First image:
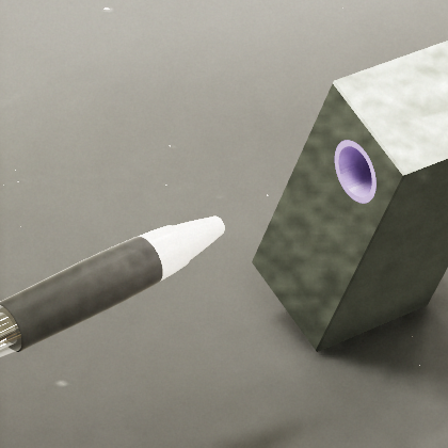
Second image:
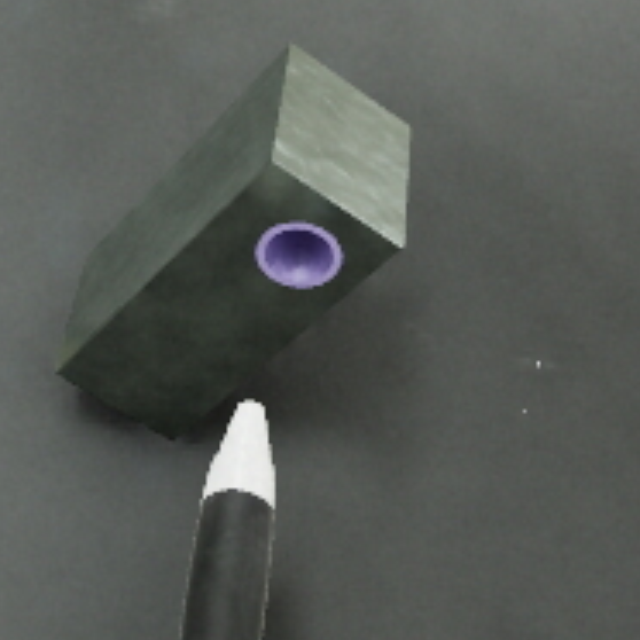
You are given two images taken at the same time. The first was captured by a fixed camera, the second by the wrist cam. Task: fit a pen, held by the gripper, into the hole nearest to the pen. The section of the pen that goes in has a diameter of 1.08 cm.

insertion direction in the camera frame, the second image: [0.15, -0.68, 0.72]
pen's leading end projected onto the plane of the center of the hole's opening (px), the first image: (343, 177)
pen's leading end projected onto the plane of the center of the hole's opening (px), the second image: (272, 264)
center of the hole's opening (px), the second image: (298, 255)
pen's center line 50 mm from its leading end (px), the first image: (20, 321)
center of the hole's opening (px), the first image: (355, 171)
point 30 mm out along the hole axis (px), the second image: (282, 384)
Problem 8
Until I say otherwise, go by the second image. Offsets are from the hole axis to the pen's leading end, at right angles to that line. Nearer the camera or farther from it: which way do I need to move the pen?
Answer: Nearer the camera.
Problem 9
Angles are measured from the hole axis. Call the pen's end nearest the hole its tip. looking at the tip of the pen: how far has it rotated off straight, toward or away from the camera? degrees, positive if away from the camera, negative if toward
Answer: -5°
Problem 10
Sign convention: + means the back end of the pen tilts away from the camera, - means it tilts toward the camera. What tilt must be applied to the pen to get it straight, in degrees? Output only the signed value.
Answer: -5
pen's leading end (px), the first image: (219, 224)
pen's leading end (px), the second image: (250, 408)
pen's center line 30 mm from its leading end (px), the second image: (228, 577)
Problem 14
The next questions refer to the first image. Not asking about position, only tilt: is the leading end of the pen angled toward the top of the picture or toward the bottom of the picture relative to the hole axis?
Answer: up
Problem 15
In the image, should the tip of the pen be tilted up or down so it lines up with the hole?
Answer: down
